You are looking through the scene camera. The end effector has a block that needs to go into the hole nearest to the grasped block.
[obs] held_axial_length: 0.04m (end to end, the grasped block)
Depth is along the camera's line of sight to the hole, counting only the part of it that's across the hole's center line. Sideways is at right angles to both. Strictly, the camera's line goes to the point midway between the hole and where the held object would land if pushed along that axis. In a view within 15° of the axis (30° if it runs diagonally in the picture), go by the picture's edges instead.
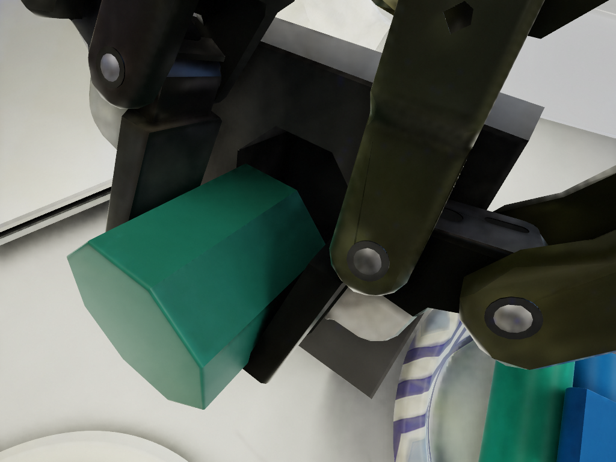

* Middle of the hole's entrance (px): (290, 207)
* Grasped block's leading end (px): (264, 234)
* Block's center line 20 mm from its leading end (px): (209, 275)
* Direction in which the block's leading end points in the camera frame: [0.55, -0.46, 0.70]
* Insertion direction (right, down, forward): [0.56, -0.43, 0.71]
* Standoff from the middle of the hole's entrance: 6.5 mm
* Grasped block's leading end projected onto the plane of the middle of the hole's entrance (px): (279, 224)
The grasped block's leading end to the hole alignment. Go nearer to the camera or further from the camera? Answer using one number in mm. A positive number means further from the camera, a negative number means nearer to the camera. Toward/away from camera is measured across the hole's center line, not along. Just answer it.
-7.5
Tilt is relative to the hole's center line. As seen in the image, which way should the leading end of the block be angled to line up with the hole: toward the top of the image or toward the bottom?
bottom
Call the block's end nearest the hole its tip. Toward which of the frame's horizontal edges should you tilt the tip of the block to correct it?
Toward the bottom edge
